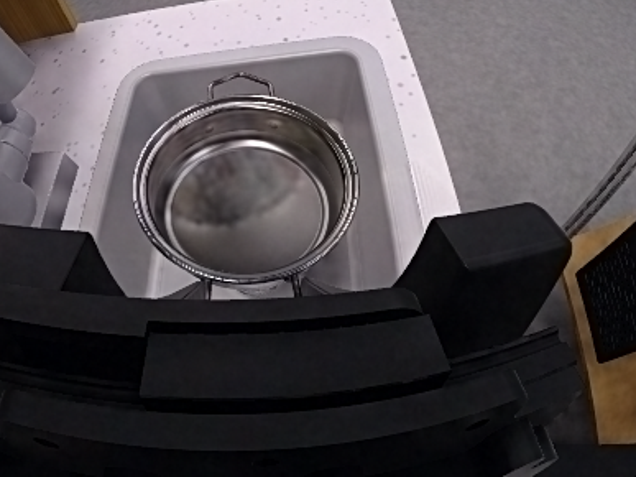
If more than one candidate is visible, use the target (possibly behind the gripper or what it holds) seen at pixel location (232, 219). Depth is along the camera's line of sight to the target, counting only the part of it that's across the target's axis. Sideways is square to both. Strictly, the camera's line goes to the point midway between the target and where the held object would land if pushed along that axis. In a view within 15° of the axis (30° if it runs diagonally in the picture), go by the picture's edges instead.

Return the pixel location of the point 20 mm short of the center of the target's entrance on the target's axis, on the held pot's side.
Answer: (223, 200)
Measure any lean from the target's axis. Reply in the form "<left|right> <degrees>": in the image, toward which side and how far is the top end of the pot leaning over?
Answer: right 10
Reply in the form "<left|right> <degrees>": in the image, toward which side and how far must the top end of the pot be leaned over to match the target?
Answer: left 10
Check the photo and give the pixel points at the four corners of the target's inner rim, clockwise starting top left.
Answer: (134, 74), (355, 45), (416, 449), (59, 429)
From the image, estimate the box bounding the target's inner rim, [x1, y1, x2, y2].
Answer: [59, 45, 416, 449]
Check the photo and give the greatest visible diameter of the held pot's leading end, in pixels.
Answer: 166
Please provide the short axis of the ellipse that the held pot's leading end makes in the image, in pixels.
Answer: 142
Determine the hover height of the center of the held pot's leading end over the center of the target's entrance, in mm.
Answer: 8.5
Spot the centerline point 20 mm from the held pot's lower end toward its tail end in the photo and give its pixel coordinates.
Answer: (245, 187)
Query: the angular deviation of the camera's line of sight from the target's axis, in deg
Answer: 29
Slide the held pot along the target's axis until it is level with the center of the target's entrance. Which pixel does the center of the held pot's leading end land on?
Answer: (249, 216)
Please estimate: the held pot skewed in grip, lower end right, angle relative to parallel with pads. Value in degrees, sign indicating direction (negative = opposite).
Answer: 0
